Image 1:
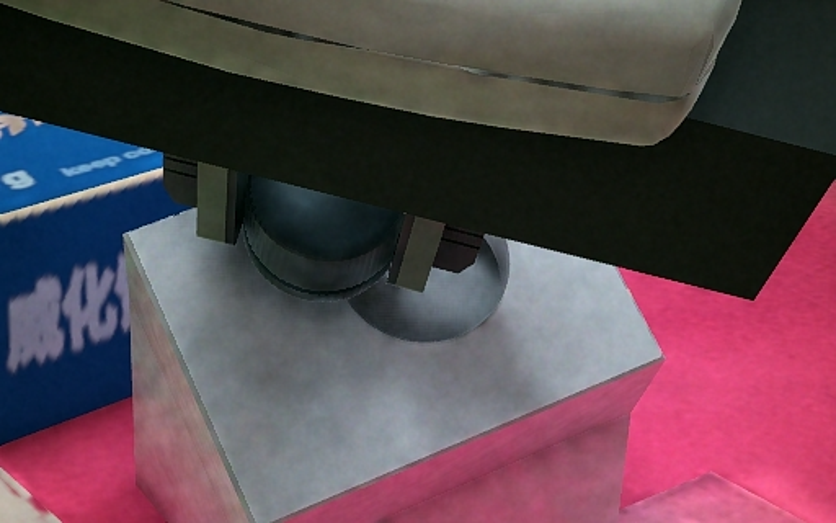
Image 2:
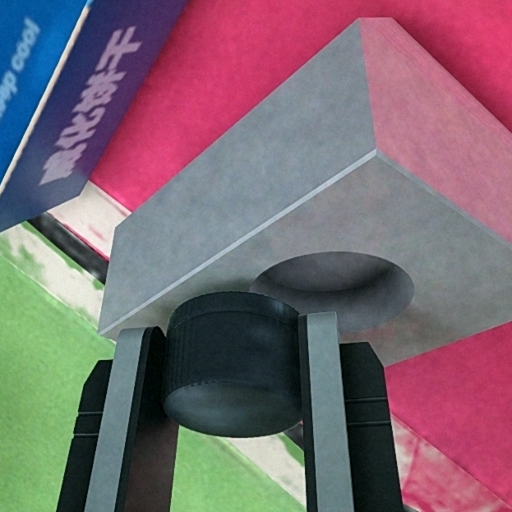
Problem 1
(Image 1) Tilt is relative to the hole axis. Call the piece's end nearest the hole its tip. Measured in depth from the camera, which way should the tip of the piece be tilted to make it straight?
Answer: Away from the camera
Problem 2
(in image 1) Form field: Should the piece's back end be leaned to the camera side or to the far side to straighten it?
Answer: The back end should be leaned 3° to the camera side.
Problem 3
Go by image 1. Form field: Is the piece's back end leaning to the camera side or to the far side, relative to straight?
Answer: The back end leans 3° to the far side.
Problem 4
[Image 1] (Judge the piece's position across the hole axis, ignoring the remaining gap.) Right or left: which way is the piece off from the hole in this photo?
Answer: It's off to the left.
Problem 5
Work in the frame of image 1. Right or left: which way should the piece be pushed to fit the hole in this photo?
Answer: It should be pushed to the right.
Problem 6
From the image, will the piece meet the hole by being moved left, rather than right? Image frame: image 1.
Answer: No
